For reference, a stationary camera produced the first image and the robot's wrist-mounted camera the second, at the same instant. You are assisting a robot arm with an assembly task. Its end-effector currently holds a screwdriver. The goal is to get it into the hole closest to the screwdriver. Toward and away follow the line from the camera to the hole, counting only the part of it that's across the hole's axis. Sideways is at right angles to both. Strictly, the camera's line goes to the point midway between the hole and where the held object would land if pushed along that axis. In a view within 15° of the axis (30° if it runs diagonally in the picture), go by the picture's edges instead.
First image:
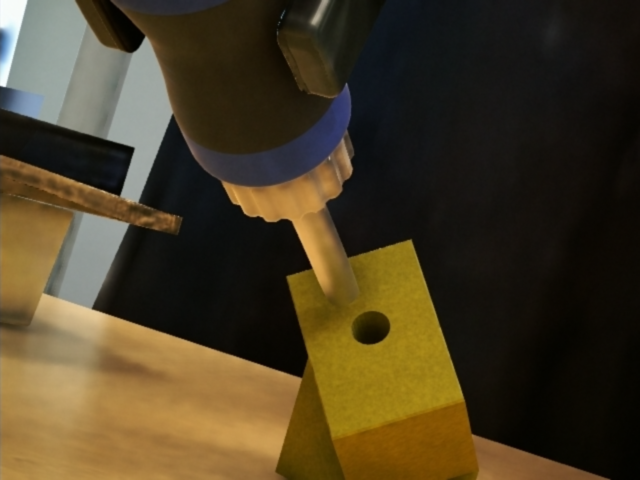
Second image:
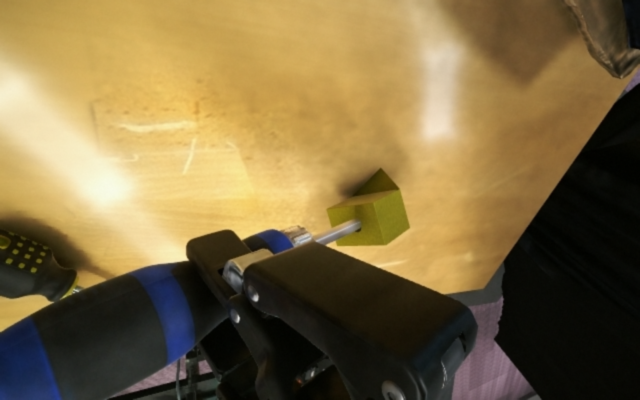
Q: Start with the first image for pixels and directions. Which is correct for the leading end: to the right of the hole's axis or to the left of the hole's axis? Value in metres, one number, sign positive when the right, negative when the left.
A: -0.004
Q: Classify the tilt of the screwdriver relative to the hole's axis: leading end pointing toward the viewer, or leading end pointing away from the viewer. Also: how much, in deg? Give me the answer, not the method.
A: 0 degrees
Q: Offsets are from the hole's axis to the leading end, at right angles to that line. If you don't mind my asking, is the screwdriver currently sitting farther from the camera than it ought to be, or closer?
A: farther
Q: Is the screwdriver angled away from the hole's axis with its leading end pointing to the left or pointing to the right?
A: Right
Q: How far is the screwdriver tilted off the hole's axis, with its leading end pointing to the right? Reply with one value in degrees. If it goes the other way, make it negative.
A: 3
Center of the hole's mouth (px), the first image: [370, 327]
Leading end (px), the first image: [342, 292]
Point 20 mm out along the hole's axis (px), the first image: [358, 283]
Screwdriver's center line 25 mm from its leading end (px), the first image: [319, 236]
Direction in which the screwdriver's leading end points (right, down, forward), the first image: [0.22, 0.52, 0.83]
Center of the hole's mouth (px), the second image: [356, 226]
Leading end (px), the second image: [356, 223]
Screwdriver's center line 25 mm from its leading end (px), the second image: [333, 234]
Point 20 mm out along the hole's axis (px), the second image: [339, 236]
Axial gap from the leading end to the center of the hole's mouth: 0.007 m
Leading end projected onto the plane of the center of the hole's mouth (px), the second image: [362, 220]
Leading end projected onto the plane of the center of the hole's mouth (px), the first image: [346, 307]
